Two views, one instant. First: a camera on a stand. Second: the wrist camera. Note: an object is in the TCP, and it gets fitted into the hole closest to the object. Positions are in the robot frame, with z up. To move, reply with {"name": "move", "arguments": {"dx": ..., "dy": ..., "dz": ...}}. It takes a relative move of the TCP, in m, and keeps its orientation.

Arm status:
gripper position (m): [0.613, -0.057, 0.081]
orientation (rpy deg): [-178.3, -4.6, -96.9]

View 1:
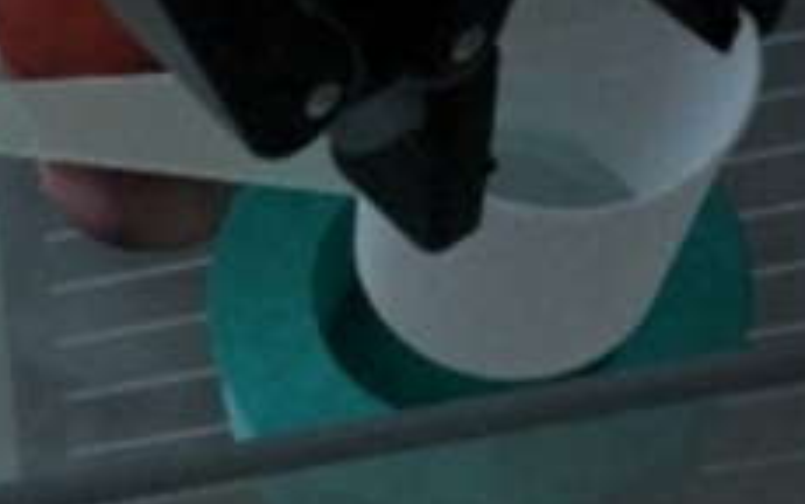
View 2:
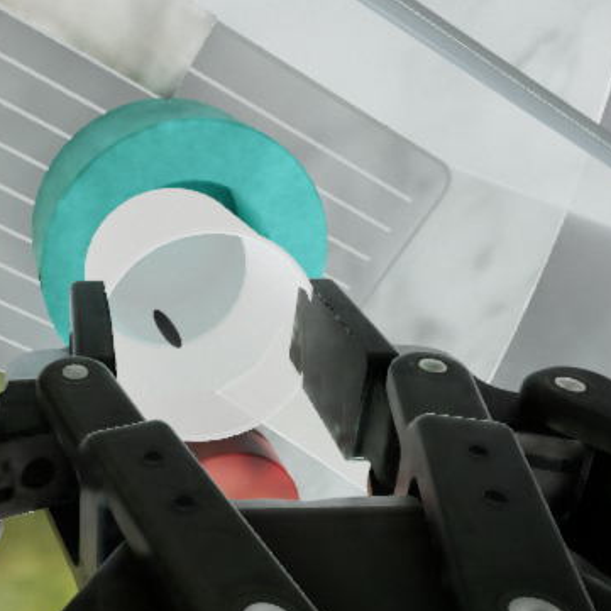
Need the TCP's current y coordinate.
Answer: -0.057 m

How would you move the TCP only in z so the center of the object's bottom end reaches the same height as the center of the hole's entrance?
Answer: {"name": "move", "arguments": {"dx": 0.000, "dy": 0.000, "dz": -0.003}}
